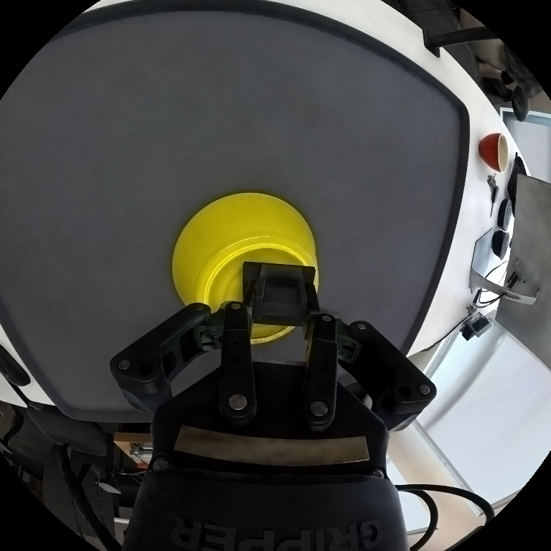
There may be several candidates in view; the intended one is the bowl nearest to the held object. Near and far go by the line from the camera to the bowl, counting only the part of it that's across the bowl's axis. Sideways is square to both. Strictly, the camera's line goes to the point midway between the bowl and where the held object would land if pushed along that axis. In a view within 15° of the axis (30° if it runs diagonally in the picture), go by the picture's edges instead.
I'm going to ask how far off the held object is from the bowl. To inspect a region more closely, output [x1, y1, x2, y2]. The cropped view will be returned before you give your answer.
[80, 130, 350, 400]
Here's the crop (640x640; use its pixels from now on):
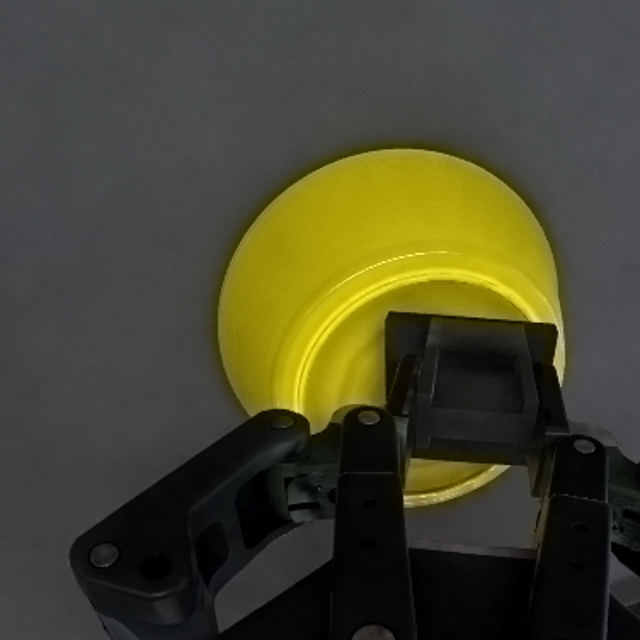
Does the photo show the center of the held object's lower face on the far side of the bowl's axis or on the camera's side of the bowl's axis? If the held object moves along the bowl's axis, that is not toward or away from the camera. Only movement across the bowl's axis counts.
Camera's side
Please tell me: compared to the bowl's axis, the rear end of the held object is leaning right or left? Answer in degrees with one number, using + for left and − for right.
17
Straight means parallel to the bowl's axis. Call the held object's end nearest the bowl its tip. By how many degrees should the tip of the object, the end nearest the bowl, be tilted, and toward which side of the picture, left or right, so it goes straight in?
17° to the left
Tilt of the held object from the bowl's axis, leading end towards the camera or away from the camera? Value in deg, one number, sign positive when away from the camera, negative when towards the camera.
10
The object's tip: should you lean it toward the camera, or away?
toward
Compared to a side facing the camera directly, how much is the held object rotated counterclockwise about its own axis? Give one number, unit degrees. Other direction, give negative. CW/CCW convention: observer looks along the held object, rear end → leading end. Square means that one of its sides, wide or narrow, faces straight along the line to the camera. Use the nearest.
-2
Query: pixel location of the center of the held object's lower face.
(465, 393)
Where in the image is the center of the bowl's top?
(429, 396)
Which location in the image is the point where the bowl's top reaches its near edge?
(357, 272)
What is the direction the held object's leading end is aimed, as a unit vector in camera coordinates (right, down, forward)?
[0.02, -0.42, 0.91]
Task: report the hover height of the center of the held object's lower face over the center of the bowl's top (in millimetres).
15.7 mm
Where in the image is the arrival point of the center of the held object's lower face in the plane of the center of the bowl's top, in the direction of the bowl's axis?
(453, 372)
